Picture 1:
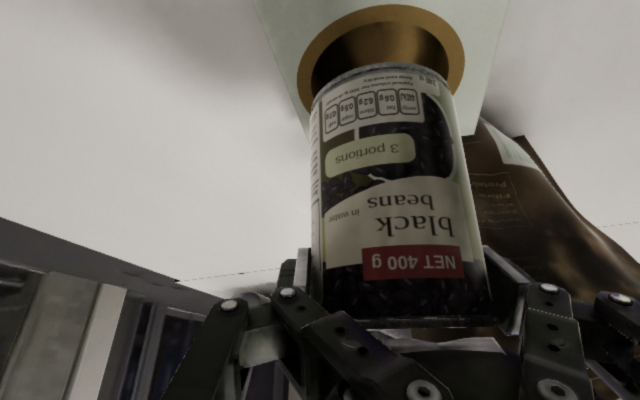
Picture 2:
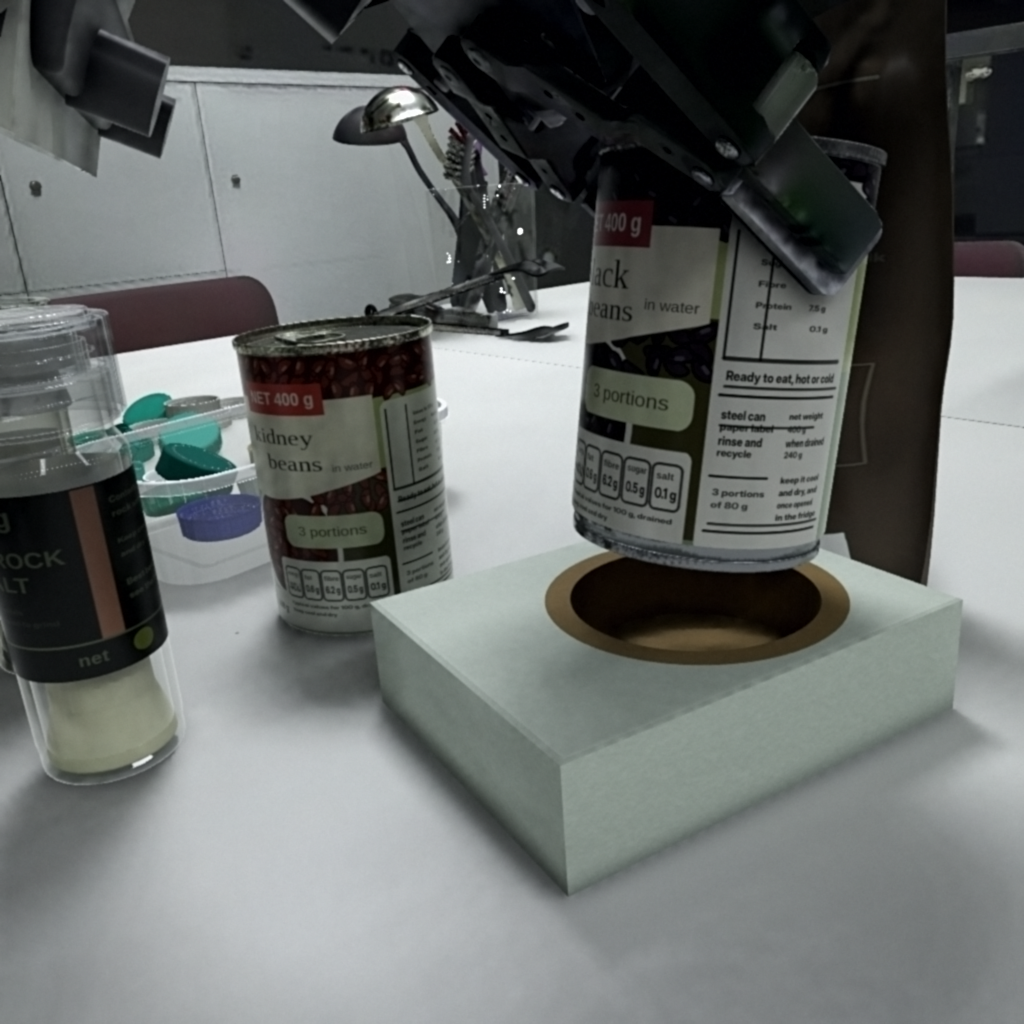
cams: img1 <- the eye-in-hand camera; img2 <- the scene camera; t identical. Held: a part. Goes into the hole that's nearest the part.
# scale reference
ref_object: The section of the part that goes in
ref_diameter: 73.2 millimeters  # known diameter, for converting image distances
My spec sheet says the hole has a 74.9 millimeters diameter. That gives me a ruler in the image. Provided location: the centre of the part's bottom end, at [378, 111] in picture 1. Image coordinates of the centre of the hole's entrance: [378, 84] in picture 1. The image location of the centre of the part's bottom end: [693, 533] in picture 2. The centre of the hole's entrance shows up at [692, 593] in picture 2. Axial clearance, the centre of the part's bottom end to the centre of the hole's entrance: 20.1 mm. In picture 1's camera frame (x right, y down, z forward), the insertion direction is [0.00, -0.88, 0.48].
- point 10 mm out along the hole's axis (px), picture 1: [379, 97]
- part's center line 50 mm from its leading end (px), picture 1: [387, 199]
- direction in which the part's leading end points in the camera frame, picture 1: [-0.02, -0.94, 0.35]
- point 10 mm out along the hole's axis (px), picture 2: [692, 563]
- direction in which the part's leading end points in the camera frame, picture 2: [-0.06, 0.96, 0.26]
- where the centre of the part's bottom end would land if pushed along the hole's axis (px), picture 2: [693, 595]
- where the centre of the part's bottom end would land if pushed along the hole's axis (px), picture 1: [375, 84]

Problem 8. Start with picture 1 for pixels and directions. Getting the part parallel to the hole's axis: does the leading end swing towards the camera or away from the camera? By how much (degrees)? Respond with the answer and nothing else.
away, 8.5°

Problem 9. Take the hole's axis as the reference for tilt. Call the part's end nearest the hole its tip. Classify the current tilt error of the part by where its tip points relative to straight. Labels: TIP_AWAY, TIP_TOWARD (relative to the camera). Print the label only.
TIP_TOWARD

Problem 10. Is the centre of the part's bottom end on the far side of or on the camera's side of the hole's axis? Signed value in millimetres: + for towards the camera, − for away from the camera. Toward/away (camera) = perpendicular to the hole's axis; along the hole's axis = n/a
0.6

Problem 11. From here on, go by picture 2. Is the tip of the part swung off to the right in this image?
No.

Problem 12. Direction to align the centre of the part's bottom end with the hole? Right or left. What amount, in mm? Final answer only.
left, 0.2 mm

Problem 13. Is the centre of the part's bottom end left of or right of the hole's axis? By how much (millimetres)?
right, 0.2 mm
